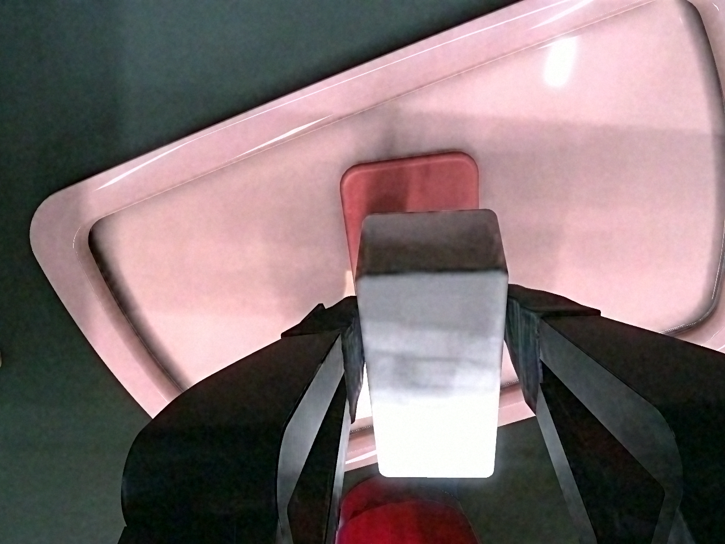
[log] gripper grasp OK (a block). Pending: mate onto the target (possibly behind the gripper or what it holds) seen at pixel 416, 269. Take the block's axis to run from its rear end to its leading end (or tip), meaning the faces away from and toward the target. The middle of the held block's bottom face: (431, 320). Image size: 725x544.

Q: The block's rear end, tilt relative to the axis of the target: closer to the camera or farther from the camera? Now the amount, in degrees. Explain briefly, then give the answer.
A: Leading end at (431, 320)
20 mm back along its center line: (433, 375)
If it were straight, that would be at (444, 370)
The difference has a component of 3.3 px farther from the camera
At about 3.01 px/mm, that's 3.3 / 3.01 = 1.1 mm
Its rear end leans asin(1.1 / 20) = 3° that way, so its leading end points closer to the camera
So: farther, 3°
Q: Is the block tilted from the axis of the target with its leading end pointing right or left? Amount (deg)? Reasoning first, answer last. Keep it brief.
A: Leading end at (431, 320)
20 mm back along its center line: (433, 375)
If it were straight, that would be at (444, 370)
The difference has a component of 11.7 px left
At about 4.12 px/mm, that's 11.7 / 4.12 = 2.8 mm
Its rear end leans asin(2.8 / 20) = 8° that way, so its leading end points right
So: right, 8°
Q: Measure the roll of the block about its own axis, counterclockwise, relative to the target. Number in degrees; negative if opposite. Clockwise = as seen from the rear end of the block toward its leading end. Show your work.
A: Across its leading end, its midline runs from (376, 321) to (487, 318)
Matched to the target, that would run from (376, 322) to (488, 317)
So it's rolled about 1° clockwise
So: -1
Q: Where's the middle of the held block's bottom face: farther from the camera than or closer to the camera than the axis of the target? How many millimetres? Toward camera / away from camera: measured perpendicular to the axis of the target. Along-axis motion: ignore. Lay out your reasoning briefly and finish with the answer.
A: Leading end at (431, 320), target at (416, 269)
Gap along the axis ≈ 37.1 mm
Pushed straight on, it lands at (413, 249)
Its miss has a component of 19.5 px closer to the camera
Scale that way ≈ 2.56 px/mm
Offset = 19.5 / 2.56 = 7.6 mm
So: closer, 7.6 mm
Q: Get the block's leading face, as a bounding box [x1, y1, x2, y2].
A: [364, 205, 493, 405]
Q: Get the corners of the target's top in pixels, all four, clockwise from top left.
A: (335, 170), (480, 151), (481, 349), (365, 364)
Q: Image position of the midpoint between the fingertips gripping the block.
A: (428, 299)
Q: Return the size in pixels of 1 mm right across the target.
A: 3.0
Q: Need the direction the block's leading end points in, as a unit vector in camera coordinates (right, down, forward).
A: [0.07, -0.62, 0.78]
